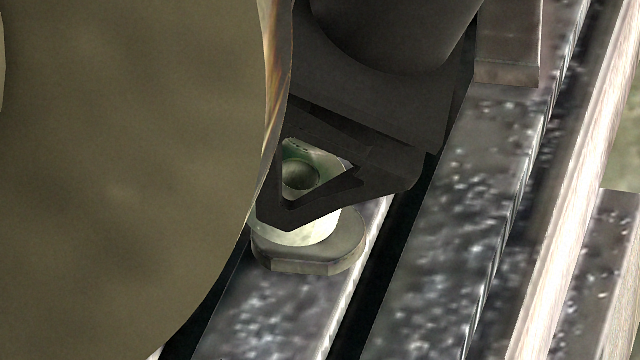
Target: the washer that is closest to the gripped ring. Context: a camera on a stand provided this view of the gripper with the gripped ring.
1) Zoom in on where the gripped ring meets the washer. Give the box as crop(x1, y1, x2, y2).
crop(180, 80, 460, 360)
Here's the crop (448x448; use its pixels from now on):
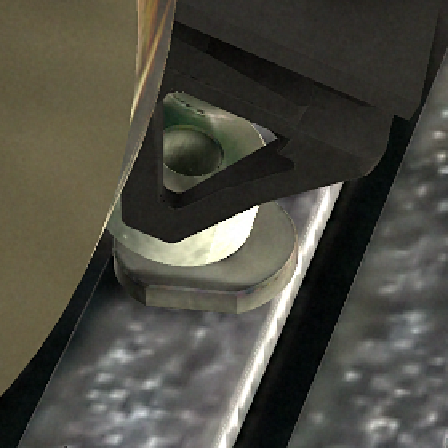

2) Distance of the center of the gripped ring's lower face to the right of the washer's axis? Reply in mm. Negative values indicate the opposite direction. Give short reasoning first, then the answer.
Leading end at [173, 206], washer at [205, 239]
Gap along the axis ≈ 8.5 mm
Pushed straight on, it lands at [174, 232]
Its miss has a component of 30.0 px to the left
Scale that way ≈ 4.0 px/mm
Offset = 30.0 / 4.0 = 7.5 mm
Answer: -7.5

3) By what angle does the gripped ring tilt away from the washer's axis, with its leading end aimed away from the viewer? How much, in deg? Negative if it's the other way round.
10

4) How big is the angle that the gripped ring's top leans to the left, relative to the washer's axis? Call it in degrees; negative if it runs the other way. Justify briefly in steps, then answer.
Leading end at [173, 206]
20 mm back along its center line: [188, 152]
If it were straight, that would be at [170, 142]
The difference has a component of 17.9 px to the right
At about 4.07 px/mm, that's 17.9 / 4.07 = 4.4 mm
Its top leans asin(4.4 / 20) = 13° that way, so its leading end points to the left
Answer: -13

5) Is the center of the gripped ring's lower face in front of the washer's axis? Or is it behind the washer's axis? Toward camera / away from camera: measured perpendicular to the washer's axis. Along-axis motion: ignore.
behind

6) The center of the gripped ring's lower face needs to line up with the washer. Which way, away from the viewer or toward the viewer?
toward

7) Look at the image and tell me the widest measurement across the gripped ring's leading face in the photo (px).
161 px

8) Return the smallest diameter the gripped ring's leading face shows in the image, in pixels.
117 px
